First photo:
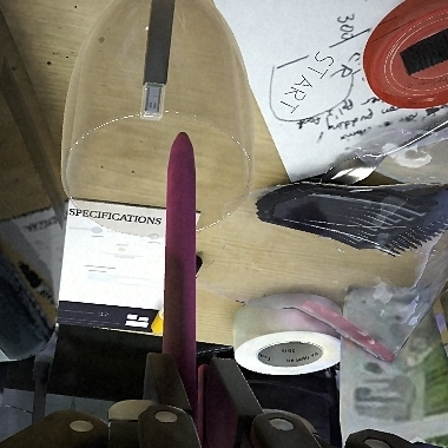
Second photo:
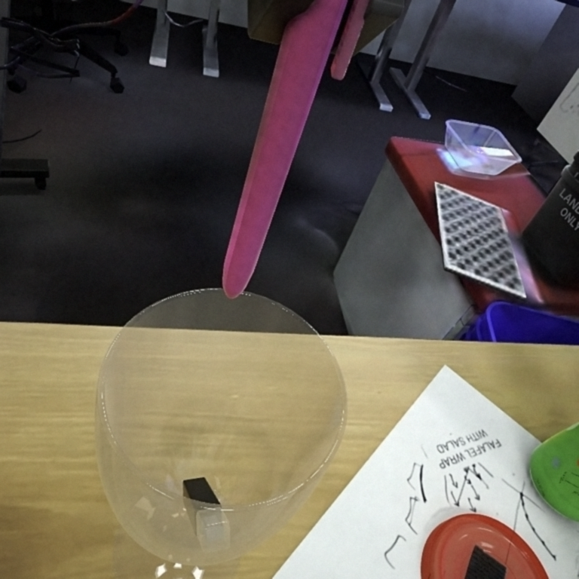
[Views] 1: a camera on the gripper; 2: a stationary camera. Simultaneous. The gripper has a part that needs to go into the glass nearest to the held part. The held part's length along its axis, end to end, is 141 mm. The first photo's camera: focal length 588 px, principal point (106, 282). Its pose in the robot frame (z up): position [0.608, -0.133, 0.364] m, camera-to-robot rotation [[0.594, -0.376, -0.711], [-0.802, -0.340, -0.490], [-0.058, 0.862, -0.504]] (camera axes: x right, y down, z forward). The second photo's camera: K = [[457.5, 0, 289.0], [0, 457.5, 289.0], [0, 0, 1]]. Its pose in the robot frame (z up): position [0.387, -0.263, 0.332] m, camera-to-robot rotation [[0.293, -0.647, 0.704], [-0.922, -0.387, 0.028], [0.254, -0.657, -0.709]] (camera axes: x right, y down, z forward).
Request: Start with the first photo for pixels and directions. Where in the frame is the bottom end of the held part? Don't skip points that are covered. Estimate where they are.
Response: (182, 132)
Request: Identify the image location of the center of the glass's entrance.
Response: (156, 183)
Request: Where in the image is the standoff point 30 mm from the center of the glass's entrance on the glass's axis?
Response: (155, 243)
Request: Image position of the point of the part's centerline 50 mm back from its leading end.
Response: (181, 255)
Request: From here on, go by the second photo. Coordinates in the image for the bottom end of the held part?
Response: (230, 296)
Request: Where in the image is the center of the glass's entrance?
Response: (231, 380)
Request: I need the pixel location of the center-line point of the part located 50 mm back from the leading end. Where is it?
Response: (262, 191)
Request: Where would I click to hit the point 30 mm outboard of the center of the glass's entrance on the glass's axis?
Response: (249, 322)
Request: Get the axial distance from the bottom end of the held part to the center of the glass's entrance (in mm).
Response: 2.7 mm
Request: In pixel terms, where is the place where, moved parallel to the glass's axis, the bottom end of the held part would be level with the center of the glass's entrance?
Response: (229, 301)
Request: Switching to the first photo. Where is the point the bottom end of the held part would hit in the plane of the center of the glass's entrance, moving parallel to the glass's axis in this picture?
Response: (182, 127)
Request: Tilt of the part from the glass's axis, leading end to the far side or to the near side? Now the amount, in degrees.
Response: near side, 5°
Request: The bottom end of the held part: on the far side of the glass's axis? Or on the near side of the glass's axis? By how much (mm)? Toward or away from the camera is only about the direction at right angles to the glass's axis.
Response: near side, 30.9 mm
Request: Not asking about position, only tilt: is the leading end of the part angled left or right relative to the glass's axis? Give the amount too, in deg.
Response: right, 1°
